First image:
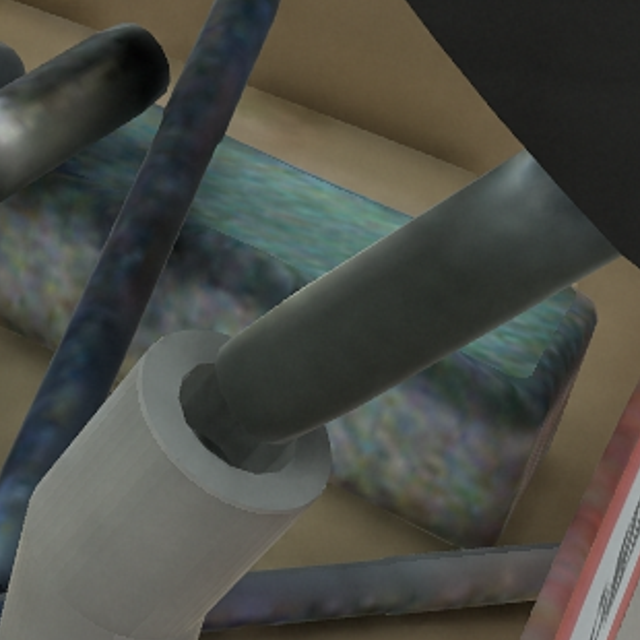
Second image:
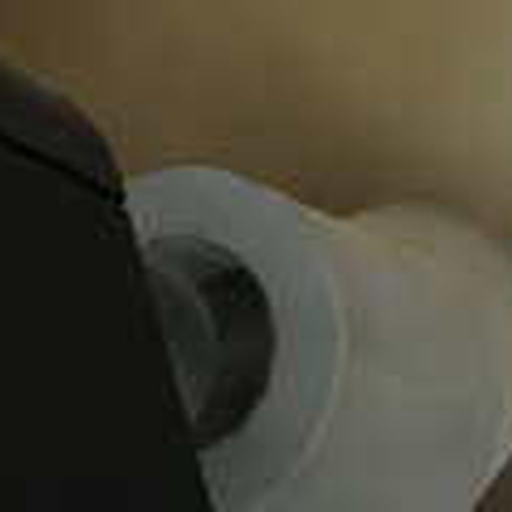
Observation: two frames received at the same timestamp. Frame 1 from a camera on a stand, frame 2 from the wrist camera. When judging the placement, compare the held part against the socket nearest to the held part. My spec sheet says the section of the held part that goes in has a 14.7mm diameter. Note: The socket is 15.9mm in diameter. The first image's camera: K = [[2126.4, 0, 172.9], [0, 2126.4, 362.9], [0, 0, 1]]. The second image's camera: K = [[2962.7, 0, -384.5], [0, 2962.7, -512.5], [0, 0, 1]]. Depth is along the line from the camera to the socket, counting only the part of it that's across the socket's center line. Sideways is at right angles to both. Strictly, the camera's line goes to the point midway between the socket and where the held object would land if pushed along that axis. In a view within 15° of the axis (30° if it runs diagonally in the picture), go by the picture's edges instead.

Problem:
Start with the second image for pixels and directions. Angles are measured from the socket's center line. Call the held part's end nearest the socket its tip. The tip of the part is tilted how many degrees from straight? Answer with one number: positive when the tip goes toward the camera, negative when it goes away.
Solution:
+15°
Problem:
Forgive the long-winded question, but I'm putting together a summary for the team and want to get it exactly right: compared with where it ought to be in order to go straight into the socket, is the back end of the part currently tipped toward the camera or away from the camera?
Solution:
Away
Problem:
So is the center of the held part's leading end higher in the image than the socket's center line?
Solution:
no
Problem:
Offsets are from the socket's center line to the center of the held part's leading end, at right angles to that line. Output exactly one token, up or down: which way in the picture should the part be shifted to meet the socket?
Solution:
up
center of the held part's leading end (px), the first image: (247, 397)
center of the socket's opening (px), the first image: (238, 417)
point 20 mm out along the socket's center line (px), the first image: (333, 311)
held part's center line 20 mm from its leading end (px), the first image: (378, 318)
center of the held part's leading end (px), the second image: (160, 366)
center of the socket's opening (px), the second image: (176, 342)
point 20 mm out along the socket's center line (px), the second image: (35, 293)
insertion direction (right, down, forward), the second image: [0.61, 0.37, 0.70]
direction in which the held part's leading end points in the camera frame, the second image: [0.78, 0.38, 0.49]
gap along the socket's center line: 1.6 mm
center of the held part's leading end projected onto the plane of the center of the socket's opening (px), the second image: (171, 370)
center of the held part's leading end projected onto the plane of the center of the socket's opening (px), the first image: (240, 405)
